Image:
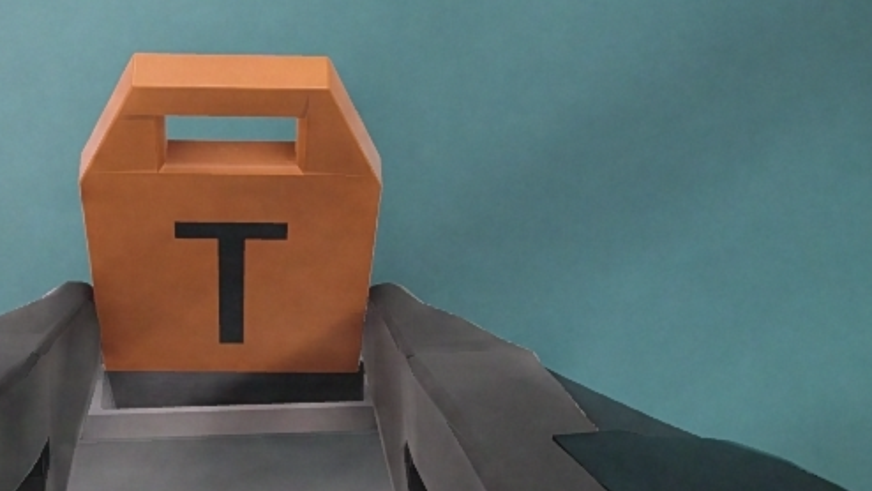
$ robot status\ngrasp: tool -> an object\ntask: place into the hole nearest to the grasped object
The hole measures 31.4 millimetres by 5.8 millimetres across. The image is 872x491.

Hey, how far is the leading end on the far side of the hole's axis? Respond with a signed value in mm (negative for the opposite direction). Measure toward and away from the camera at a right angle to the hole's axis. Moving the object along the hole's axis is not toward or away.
2.4

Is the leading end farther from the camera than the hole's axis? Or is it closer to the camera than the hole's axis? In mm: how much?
Farther, 2.4 mm

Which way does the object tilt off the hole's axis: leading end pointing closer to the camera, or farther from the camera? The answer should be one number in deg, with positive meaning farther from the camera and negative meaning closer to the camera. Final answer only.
1.3

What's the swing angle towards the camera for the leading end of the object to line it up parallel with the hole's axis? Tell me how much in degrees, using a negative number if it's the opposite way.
1.3

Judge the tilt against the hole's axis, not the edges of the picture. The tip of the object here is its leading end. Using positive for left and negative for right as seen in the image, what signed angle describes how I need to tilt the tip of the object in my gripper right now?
-3.8°

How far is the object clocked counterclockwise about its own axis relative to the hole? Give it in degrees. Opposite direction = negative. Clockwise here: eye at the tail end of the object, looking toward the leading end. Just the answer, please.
-0.2

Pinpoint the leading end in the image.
[231, 357]

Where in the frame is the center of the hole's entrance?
[233, 384]

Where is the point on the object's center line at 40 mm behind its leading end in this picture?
[231, 129]

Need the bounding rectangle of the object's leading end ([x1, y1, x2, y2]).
[104, 340, 358, 373]

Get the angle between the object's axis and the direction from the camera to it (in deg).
33.3°

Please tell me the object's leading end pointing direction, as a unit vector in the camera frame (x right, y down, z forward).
[-0.04, 0.59, 0.81]

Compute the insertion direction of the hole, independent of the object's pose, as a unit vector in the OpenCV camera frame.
[0.03, 0.60, 0.80]

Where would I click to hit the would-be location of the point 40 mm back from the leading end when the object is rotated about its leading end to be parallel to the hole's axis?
[203, 124]

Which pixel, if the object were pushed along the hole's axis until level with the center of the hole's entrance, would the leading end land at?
[233, 368]
